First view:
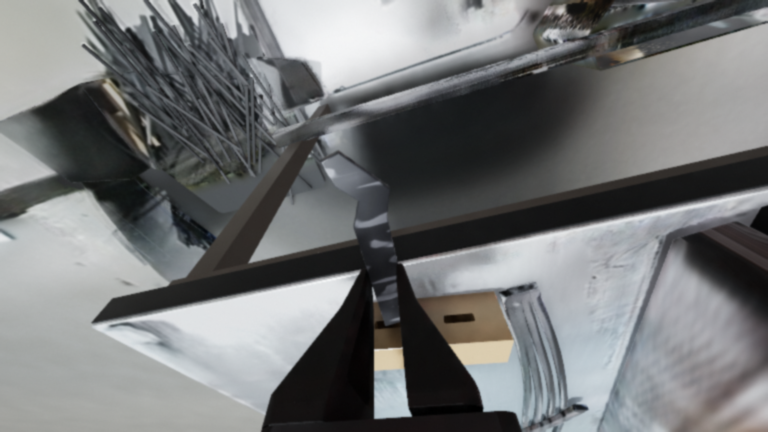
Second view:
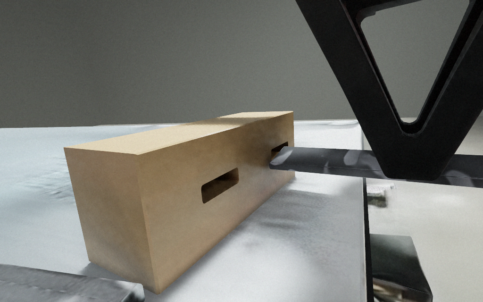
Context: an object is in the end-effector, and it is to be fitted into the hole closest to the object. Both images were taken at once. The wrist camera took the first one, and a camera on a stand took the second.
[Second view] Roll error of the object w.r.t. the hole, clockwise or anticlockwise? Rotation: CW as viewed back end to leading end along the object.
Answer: anticlockwise
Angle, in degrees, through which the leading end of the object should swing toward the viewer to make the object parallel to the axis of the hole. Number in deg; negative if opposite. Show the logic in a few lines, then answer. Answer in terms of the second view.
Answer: If it were straight, the object would be seen about 67° from end-on
It's seen about 67° from end-on
Its back end leans 67 - 67 = 0°
Answer: 0
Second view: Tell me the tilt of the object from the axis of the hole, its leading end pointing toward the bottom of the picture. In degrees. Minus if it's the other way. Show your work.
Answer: Leading end at (277, 157)
50 mm back along its center line: (407, 165)
If it were straight, that would be at (407, 166)
The difference has a component of 0.8 px toward the top of the picture
At about 2.81 px/mm, that's 0.8 / 2.81 = 0.3 mm
Its back end leans asin(0.3 / 50) = 0° that way
Answer: 0
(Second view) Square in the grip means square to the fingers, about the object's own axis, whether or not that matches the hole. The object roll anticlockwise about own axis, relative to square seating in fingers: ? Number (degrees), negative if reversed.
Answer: 11
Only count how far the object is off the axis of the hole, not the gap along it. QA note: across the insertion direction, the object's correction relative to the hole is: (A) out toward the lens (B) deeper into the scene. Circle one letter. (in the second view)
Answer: B
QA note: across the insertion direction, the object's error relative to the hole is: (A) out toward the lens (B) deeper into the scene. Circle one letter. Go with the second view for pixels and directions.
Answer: A
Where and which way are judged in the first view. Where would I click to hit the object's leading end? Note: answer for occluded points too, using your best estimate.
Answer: (397, 320)
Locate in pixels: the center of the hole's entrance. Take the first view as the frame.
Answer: (389, 324)
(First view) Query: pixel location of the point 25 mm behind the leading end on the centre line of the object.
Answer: (391, 300)
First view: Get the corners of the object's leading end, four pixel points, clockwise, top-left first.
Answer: (384, 322), (409, 315), (410, 319), (385, 326)
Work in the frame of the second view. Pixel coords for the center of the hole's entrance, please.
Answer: (280, 150)
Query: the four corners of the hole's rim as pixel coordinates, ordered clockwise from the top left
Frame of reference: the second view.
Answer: (271, 149), (288, 140), (288, 152), (271, 162)
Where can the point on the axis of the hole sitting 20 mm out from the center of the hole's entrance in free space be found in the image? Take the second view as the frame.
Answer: (323, 153)
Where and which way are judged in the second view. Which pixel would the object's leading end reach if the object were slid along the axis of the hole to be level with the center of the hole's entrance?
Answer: (275, 157)
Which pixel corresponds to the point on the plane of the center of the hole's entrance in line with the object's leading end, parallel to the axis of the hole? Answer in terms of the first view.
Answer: (397, 321)
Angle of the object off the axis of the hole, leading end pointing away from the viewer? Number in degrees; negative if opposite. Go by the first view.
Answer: 0
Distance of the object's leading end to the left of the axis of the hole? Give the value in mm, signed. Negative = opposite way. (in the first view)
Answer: -6.1
